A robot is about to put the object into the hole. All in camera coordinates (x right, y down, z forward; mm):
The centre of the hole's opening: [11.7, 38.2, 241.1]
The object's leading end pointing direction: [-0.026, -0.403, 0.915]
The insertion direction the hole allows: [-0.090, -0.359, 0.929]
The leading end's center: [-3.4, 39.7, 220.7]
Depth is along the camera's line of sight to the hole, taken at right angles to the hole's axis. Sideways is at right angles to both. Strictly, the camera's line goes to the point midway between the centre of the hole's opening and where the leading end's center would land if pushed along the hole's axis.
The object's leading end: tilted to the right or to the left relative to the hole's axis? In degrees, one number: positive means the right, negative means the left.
4
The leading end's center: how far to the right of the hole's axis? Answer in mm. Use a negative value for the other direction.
-15
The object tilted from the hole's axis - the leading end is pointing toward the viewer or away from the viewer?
Toward
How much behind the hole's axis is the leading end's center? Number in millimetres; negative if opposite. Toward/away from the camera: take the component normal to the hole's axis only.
-9
